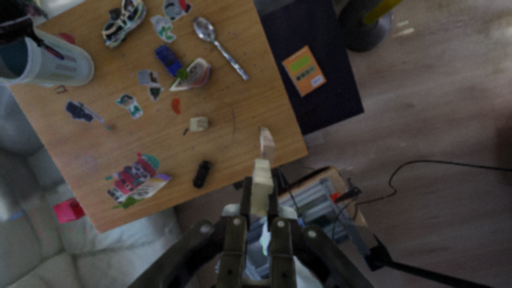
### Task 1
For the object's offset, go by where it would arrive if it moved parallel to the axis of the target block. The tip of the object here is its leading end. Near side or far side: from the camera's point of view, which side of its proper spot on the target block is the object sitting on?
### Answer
Far side
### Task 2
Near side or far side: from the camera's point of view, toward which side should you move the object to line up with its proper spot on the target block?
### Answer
Near side
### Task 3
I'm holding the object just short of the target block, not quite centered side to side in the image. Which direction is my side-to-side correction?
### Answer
Rightward.
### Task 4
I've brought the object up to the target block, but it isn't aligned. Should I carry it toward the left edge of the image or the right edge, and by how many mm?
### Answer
The right edge, 10 mm
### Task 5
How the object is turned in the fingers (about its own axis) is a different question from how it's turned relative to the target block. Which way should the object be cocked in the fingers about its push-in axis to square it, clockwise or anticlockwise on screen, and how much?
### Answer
anticlockwise, 7°
